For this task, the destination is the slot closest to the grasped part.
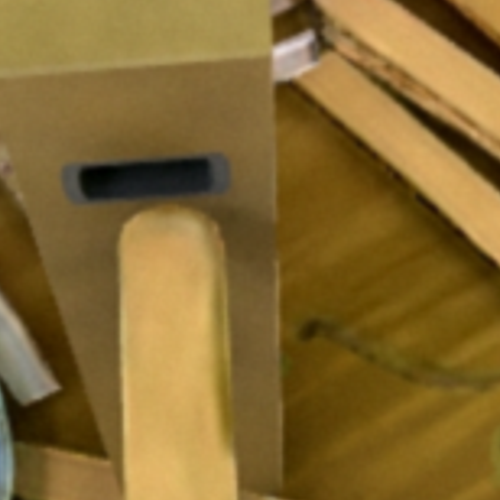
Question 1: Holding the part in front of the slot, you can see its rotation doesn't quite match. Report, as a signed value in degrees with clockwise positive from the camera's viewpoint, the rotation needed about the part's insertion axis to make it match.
-7 degrees

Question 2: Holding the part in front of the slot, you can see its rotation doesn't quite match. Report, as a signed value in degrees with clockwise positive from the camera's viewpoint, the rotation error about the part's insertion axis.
+7 degrees

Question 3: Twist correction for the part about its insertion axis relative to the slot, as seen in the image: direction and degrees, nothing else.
counterclockwise 7°

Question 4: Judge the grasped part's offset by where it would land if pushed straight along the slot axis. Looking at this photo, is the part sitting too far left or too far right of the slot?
It's sitting too far right.

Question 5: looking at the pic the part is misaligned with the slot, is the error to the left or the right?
to the right

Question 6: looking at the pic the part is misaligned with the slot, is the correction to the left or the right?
to the left
